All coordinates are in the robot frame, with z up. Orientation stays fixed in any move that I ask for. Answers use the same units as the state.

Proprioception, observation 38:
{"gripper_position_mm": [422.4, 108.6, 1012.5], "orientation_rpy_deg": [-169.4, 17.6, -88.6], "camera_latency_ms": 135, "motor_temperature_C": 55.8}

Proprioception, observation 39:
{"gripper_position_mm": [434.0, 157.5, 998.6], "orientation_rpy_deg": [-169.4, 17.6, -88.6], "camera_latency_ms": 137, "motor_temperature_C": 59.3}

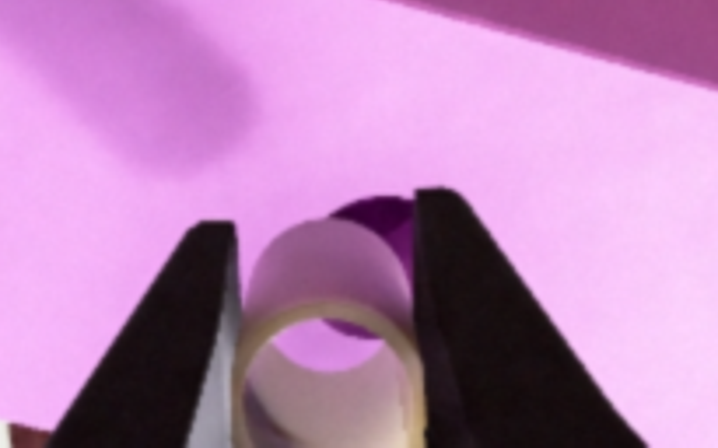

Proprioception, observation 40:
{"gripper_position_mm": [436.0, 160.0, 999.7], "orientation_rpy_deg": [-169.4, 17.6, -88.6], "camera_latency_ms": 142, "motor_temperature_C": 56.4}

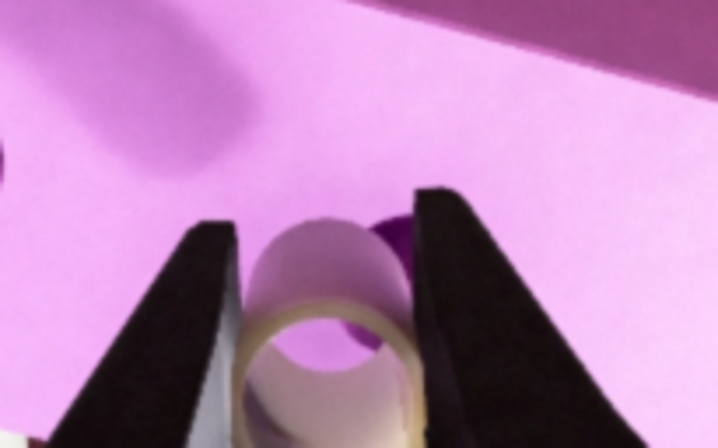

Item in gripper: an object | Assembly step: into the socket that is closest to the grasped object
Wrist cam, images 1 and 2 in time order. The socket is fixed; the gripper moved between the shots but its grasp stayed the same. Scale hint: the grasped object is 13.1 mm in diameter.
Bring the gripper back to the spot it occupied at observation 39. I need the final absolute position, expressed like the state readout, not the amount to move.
[434.0, 157.5, 998.6]
